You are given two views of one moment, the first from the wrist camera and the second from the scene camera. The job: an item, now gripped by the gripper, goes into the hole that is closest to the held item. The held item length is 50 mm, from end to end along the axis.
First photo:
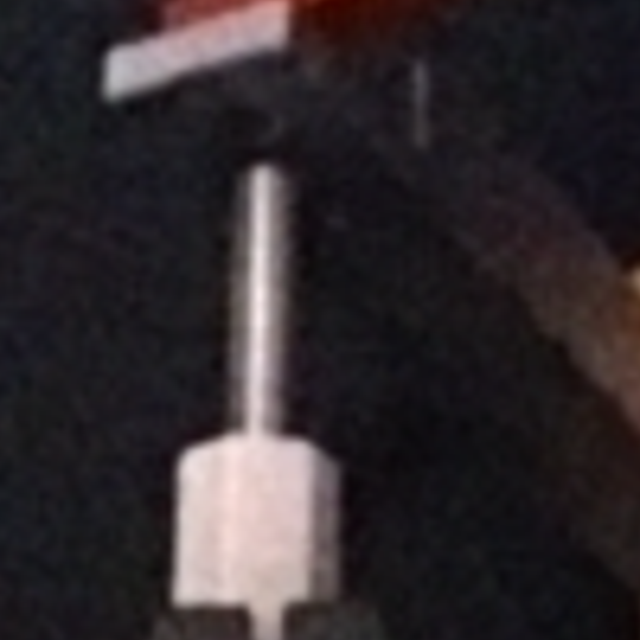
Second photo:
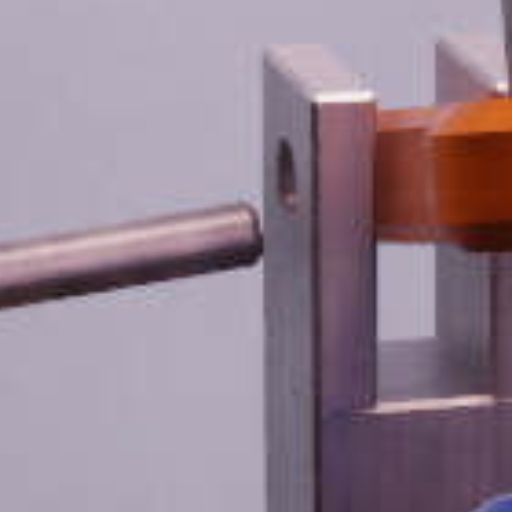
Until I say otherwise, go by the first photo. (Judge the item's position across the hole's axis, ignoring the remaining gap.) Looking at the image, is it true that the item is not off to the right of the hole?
No

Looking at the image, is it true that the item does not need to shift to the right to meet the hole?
Yes

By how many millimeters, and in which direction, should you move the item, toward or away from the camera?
4.1 mm toward the camera

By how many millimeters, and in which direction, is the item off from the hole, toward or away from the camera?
4.1 mm away from the camera

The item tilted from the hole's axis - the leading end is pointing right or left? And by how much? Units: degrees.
0 degrees

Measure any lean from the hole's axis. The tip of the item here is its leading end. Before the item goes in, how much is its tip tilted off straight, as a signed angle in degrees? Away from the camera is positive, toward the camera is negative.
-8°

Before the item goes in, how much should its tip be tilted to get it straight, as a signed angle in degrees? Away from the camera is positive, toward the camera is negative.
+8°
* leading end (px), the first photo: [267, 173]
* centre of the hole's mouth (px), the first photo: [244, 124]
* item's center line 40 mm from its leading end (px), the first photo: [256, 591]
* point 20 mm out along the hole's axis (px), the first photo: [236, 309]
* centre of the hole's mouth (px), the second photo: [288, 179]
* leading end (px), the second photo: [259, 231]
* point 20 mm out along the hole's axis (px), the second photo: [71, 193]
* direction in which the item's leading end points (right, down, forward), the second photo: [0.98, -0.16, 0.12]
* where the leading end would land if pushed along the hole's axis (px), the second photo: [288, 229]
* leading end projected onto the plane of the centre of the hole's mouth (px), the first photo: [268, 149]
